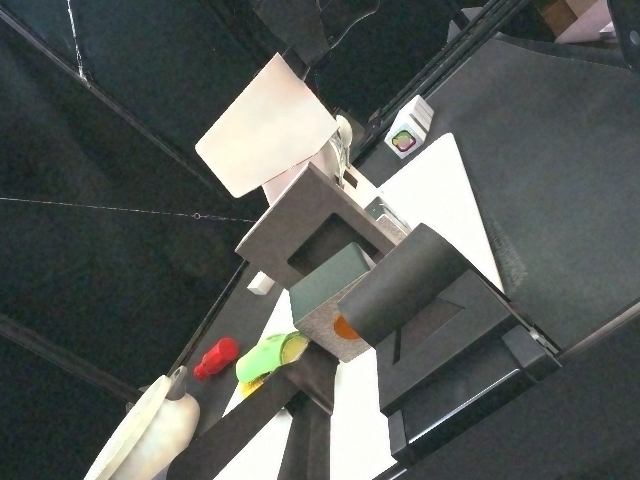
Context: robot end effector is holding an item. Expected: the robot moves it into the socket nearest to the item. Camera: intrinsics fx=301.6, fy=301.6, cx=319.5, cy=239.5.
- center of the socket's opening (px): (335,259)
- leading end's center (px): (343,286)
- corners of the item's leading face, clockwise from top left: (286,288), (353,238), (395,285), (334,327)
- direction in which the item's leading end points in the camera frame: [-0.19, -0.52, 0.83]
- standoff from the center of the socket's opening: 25.9 mm
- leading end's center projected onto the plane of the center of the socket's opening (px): (340,261)

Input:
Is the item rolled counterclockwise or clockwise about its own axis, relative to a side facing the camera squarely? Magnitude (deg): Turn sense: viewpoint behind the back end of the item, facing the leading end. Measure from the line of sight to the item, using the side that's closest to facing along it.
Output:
counterclockwise, 20 deg

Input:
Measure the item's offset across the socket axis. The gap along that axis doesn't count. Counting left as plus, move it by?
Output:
2.4 mm

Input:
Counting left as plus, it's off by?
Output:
-2.4 mm

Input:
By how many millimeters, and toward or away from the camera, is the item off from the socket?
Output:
1.2 mm away from the camera.

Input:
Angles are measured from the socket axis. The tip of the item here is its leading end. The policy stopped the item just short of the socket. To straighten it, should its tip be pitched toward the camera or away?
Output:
Its tip should be pitched away from the camera.

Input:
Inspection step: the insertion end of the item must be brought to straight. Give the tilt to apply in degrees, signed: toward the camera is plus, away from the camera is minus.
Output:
-11°

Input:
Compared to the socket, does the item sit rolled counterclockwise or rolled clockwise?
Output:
clockwise

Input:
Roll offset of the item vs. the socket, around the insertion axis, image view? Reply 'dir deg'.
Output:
cw 9
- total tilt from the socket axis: 15 deg
